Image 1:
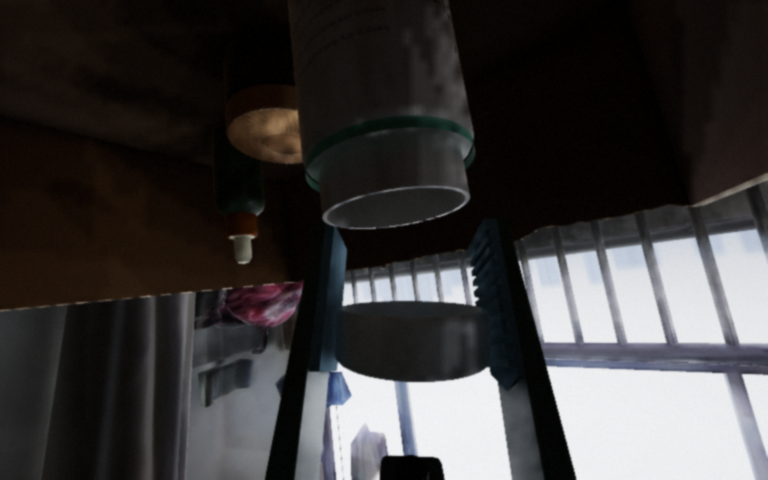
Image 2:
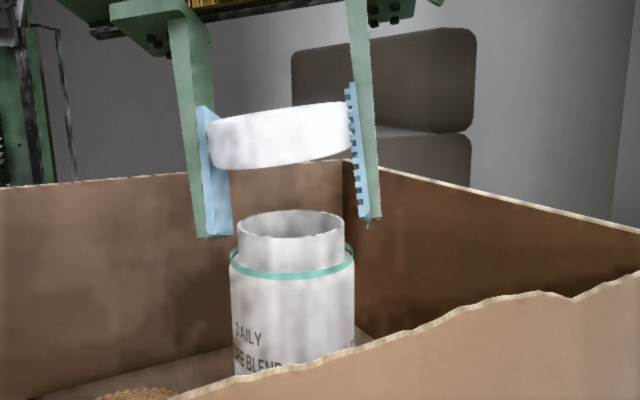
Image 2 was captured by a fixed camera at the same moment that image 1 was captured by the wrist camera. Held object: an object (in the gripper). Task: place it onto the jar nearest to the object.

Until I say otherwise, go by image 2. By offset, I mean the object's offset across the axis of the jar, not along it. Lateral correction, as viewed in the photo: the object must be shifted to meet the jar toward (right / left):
Right

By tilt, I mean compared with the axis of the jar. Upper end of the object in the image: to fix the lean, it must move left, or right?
right

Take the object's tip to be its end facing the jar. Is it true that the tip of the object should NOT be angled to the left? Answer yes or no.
no

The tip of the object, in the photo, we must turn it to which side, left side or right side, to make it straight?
left

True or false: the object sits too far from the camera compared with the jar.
False
